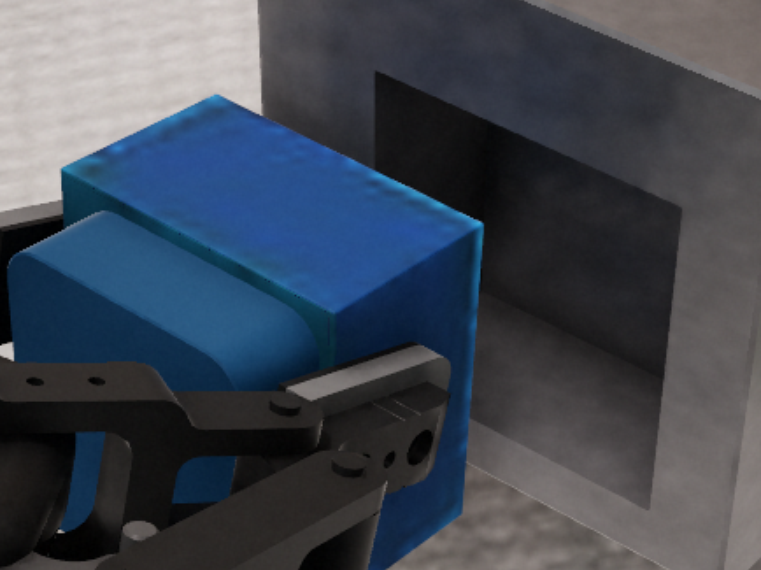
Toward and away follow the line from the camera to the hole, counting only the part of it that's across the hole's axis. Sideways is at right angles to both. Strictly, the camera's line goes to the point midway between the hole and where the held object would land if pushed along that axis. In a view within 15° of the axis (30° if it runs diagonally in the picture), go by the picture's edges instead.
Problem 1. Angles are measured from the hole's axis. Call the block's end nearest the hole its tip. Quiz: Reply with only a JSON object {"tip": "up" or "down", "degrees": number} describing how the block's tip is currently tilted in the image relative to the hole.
{"tip": "down", "degrees": 3}

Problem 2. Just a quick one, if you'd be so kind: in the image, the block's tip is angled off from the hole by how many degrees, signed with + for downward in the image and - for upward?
+3°

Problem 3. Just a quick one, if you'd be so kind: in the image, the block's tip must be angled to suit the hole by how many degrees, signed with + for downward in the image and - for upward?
-3°

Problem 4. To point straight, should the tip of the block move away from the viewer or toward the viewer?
toward

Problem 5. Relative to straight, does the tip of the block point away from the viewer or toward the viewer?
away

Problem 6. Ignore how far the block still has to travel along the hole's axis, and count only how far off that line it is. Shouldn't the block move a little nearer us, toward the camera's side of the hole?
Yes

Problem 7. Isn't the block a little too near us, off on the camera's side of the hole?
No

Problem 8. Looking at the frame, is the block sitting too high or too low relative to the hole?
Too high
